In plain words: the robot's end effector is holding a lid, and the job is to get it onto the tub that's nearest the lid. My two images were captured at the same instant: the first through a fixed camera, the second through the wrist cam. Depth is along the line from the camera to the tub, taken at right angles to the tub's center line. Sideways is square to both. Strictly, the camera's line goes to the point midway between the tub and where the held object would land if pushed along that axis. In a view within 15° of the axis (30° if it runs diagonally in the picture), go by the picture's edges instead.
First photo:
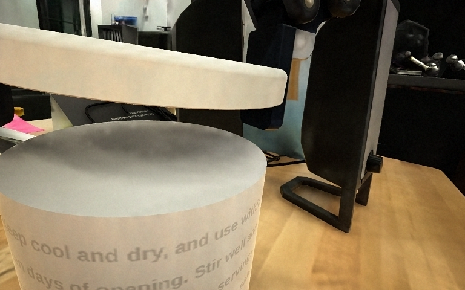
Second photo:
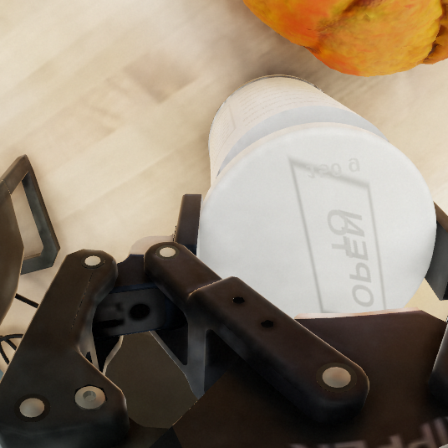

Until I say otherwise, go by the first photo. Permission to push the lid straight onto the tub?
No. Tilt the lid's rear end 2° left and 2° away from the camera, pivoting on its leading end. Shift the lid 1.4 mm left and 4.9 mm toward the camera. Then slide it straight on.
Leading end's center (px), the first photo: (157, 80)
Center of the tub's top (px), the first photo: (153, 146)
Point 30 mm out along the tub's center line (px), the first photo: (152, 46)
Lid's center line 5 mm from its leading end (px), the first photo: (158, 63)
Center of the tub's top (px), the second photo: (311, 204)
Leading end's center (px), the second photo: (317, 241)
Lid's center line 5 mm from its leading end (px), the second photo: (319, 247)
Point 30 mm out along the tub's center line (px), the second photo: (332, 241)
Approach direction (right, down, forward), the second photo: [0.00, -0.22, 0.97]
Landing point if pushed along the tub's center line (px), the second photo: (305, 216)
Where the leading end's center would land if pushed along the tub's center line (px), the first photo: (157, 141)

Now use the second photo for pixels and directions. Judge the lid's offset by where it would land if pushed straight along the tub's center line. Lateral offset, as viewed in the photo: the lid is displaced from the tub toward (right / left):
Left

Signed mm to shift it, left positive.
-4.2 mm
